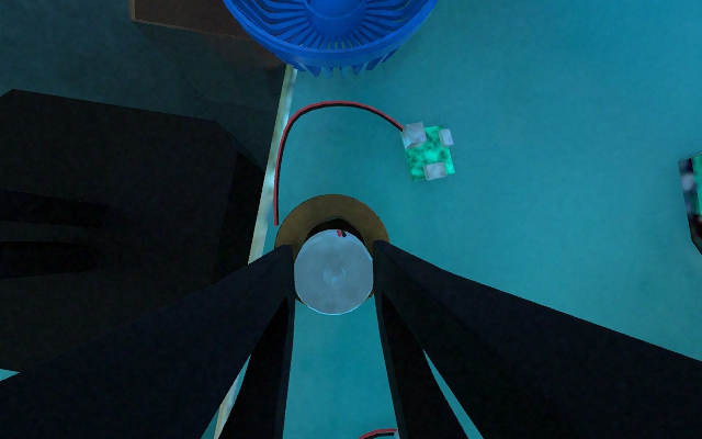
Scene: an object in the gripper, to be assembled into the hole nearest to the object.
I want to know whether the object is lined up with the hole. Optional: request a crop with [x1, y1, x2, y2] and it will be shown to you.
[240, 170, 430, 360]
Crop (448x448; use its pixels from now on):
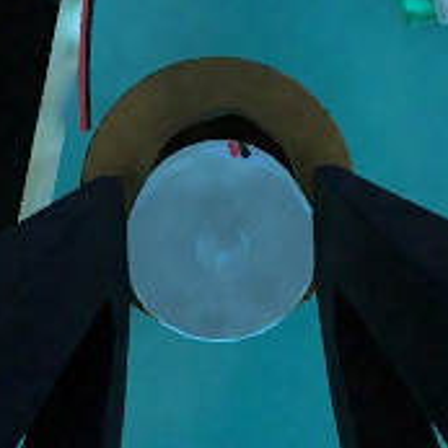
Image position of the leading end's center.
[220, 225]
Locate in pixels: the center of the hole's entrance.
[217, 192]
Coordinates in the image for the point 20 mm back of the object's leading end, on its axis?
[224, 271]
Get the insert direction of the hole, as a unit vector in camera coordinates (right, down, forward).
[0.00, 0.09, 1.00]
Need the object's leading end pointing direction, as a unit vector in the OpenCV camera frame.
[-0.08, -0.09, 0.99]
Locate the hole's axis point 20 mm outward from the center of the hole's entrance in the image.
[205, 197]
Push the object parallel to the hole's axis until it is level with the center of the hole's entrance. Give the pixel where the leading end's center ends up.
[221, 223]
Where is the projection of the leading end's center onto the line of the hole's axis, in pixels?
[215, 193]
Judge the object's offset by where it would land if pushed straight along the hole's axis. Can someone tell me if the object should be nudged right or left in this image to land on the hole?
It should be nudged left.
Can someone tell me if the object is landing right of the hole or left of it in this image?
It's landing right of it.
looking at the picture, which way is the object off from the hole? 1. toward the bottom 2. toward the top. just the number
1
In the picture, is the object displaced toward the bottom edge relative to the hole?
Yes
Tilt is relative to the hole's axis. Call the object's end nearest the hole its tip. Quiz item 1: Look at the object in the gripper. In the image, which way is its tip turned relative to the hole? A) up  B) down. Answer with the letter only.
A
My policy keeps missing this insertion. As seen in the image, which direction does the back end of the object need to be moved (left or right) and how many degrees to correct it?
Left, 5 degrees
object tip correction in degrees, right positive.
5
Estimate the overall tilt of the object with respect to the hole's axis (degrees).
11°
